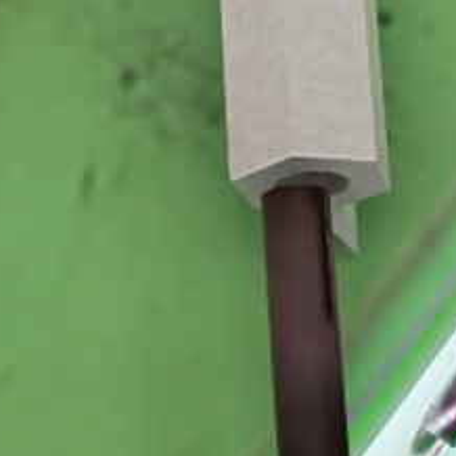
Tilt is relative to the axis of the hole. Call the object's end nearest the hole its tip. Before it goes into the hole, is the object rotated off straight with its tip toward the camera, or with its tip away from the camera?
It's rotated with its tip toward the camera.
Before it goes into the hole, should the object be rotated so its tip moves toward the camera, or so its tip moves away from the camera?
It should be rotated so its tip moves away from the camera.
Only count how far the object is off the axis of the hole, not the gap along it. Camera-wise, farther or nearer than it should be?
Nearer
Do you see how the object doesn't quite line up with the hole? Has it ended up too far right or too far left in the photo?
It's ended up too far left.
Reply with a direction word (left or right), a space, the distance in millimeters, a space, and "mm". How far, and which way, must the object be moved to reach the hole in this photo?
right 2 mm
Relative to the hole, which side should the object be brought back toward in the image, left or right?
Right
